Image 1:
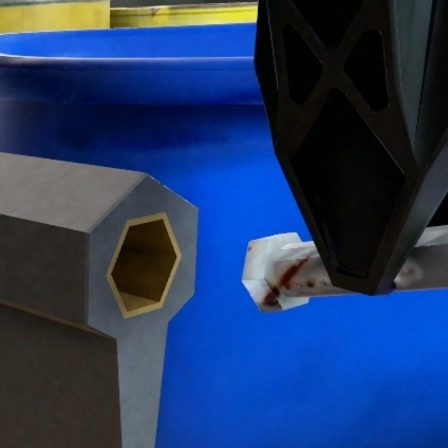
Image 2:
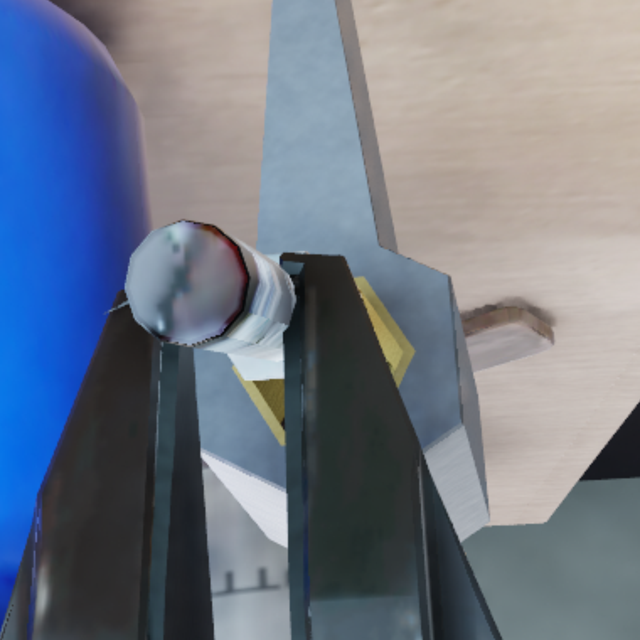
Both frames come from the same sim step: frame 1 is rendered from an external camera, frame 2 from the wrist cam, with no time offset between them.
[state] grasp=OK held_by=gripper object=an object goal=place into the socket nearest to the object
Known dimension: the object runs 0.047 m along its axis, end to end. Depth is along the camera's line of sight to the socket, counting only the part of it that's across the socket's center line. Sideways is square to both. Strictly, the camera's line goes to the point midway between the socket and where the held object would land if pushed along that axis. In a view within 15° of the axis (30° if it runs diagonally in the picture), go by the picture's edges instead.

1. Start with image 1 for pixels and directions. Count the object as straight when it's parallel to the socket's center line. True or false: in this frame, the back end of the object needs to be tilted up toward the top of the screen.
False

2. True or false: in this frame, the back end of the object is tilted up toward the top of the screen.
True

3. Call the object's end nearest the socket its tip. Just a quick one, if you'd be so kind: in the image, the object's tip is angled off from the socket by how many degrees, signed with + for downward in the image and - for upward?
+14.5°

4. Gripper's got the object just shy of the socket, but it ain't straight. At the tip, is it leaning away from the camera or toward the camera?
Away

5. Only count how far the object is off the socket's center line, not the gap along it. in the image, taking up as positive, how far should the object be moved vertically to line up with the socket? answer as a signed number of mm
-2.8 mm

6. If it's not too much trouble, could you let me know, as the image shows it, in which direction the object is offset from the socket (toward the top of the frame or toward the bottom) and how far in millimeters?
Toward the top of the frame, 2.8 mm

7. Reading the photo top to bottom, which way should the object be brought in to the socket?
Toward the bottom
